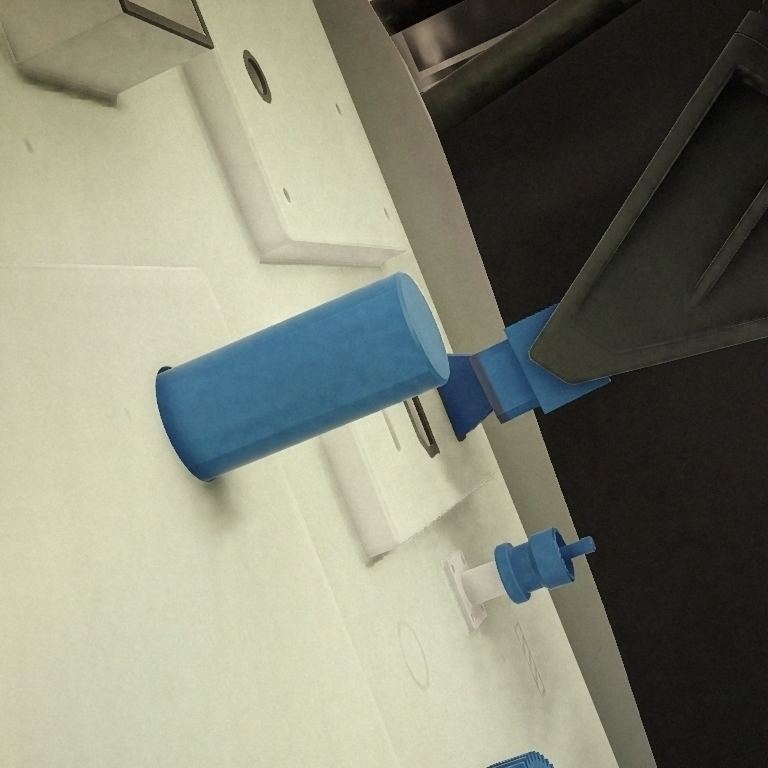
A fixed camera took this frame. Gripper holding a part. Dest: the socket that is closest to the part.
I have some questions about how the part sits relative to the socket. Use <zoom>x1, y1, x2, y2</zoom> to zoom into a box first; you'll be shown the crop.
<zoom>370, 280, 600, 510</zoom>
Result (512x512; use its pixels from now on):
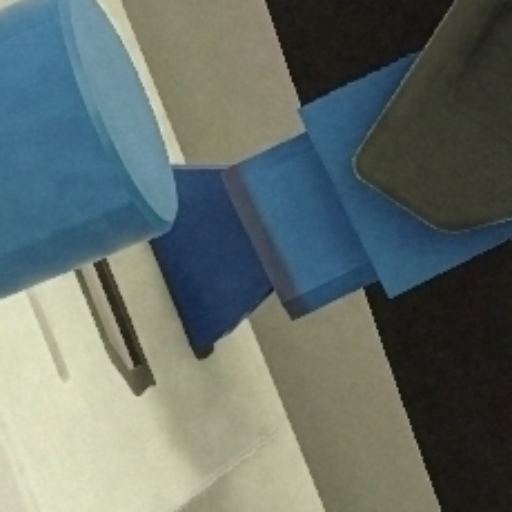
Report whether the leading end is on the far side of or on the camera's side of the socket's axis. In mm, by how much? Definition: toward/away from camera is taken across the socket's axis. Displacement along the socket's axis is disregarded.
Camera's side, 0.4 mm
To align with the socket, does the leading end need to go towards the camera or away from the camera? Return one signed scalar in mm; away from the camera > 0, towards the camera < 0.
+0.4
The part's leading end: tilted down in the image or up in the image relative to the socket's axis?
Down
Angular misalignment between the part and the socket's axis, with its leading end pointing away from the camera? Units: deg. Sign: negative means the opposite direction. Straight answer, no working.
-5
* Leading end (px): [257, 246]
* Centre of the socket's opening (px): [99, 286]
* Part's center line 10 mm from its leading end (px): [345, 203]
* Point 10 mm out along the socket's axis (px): [187, 251]
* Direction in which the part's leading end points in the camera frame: [-0.88, 0.44, 0.16]
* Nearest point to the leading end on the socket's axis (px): [250, 226]
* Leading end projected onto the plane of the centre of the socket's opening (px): [106, 306]
